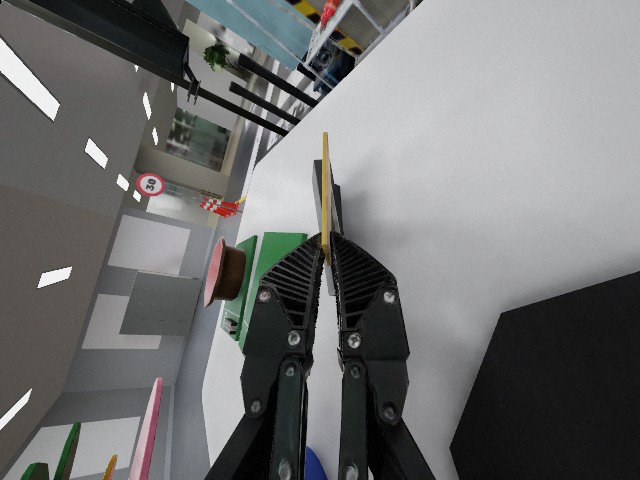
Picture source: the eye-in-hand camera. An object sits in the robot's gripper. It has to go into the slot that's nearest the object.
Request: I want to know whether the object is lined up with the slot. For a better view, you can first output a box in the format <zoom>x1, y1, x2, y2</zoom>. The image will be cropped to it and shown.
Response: <zoom>270, 170, 420, 320</zoom>
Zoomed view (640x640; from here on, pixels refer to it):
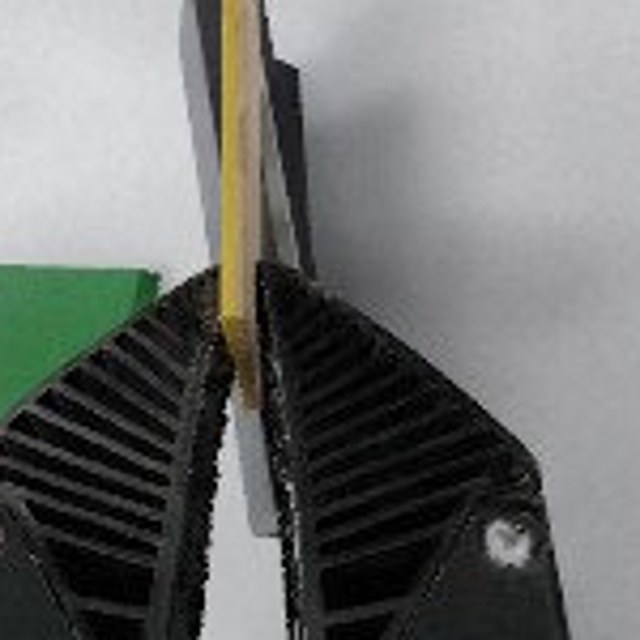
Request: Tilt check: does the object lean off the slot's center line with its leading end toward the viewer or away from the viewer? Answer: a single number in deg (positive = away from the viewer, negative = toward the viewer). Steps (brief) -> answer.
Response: Leading end at (252, 212)
50 mm back along its center line: (234, 55)
If it were straight, that would be at (300, 41)
The difference has a component of 28.5 px toward the viewer
At about 6.34 px/mm, that's 28.5 / 6.34 = 4.5 mm
Its tail end leans asin(4.5 / 50) = 5° that way, so its leading end points away from the viewer
Answer: 5
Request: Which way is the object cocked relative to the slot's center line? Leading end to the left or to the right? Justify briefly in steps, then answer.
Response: Leading end at (252, 212)
50 mm back along its center line: (234, 55)
If it were straight, that would be at (300, 41)
The difference has a component of 58.5 px to the left
At about 7.64 px/mm, that's 58.5 / 7.64 = 7.7 mm
Its tail end leans asin(7.7 / 50) = 9° that way, so its leading end points to the right
Answer: right
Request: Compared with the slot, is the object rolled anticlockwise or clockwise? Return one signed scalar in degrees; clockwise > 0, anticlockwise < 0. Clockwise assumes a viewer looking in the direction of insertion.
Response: 9
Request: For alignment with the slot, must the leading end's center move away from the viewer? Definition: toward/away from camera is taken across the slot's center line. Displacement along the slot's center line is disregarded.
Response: yes
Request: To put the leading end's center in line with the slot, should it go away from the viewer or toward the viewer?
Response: away
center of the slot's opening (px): (272, 219)
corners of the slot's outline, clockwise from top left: (227, 48), (257, 46), (324, 417), (290, 421)
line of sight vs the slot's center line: 27°
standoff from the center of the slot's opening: 4.3 mm
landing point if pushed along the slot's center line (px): (249, 222)
